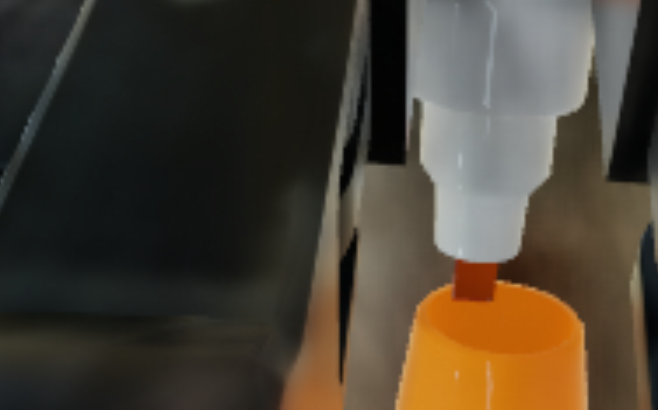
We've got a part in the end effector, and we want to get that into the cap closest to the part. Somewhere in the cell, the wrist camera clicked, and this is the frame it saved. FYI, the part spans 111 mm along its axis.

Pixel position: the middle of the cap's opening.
(500, 317)

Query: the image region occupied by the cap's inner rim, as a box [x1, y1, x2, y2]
[429, 284, 573, 354]

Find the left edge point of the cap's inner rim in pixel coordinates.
(427, 308)

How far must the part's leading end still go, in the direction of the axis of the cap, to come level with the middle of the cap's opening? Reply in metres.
0.0013 m

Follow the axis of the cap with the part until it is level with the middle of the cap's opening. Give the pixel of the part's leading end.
(469, 324)

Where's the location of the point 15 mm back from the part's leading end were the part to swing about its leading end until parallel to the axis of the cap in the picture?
(486, 138)

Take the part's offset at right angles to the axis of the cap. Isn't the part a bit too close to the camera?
Yes

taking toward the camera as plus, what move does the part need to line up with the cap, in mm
-2.0 mm

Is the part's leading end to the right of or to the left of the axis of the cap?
Left

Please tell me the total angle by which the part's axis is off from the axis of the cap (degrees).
0
